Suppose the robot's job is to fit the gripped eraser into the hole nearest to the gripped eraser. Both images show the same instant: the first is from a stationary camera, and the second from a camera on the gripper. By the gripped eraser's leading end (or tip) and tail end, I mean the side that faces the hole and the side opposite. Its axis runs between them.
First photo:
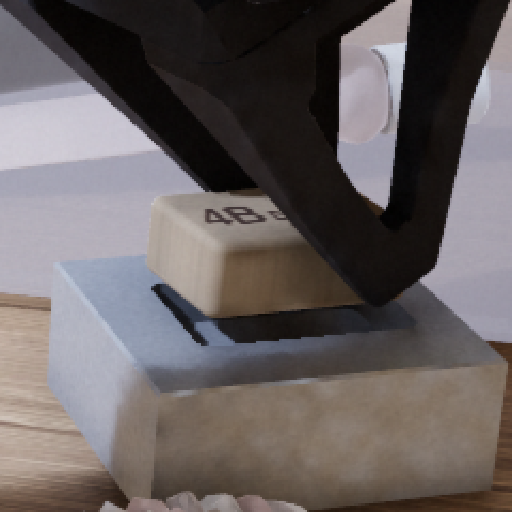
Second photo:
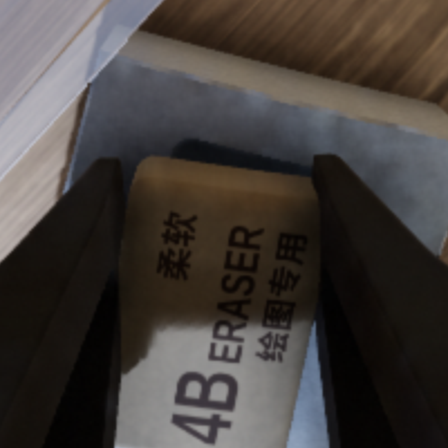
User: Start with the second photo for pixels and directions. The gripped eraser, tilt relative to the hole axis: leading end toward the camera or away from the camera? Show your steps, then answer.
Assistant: If it were straight, the gripped eraser would be seen about 26° from end-on
It's seen about 23° from end-on
Its tail end leans 26 - 23 = 3° toward the camera, so its leading end points away from the camera
Answer: Away
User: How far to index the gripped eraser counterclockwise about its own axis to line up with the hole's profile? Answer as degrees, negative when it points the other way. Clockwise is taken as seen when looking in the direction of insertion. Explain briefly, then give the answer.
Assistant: Across its leading end, its midline runs from (121, 282) to (300, 306)
Matched to the hole, that would run from (123, 273) to (297, 315)
So it's rolled about 6° counterclockwise
Answer: -6
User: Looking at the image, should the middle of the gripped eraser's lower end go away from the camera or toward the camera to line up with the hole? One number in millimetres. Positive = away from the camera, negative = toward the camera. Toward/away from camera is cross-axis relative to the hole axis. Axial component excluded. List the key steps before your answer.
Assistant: The second photo: leading end at (211, 295), hole at (231, 286)
The first photo: leading end at (273, 284), hole at (282, 305)
Let g be the gap along the axis, d the offset away from the second photo's camera, and s the offset to the right in the second photo
s ≈ -2.8 mm
In the second photo it looks 1.1 mm out along the axis: 0.42 g + 0.91 d + 0.02 s = 1.1
In the first photo it looks 3.3 mm out along the axis: 0.91 g - 0.28 d - 0.3 s = 3.3
Solving: g = 2.7 mm, d = 0.0 mm
Answer: 0.0
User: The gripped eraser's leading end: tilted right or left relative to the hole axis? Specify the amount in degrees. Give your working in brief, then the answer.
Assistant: Leading end at (211, 295)
10 mm back along its center line: (210, 325)
If it were straight, that would be at (211, 328)
The difference has a component of 1.1 px left
At about 7.93 px/mm, that's 1.1 / 7.93 = 0.1 mm
Its tail end leans asin(0.1 / 10) = 1° that way, so its leading end points right
Answer: Right, 1°
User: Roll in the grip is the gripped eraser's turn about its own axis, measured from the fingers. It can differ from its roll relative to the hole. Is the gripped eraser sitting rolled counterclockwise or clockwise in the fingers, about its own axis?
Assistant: Clockwise
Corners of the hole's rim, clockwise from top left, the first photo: (147, 284), (358, 265), (422, 326), (201, 347)
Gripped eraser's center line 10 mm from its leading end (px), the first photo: (280, 230)
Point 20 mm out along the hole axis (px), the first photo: (293, 197)
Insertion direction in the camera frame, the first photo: [-0.03, 0.92, 0.40]
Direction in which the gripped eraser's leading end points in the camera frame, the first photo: [-0.07, 0.93, 0.36]
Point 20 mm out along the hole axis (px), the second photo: (236, 354)
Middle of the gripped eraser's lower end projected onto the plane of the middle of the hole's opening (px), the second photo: (210, 287)
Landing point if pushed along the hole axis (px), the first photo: (272, 299)
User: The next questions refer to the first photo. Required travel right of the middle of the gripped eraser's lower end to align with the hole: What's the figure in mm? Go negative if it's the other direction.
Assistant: 1.9
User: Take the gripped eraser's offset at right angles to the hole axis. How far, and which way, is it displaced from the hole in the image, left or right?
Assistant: 1.9 mm left
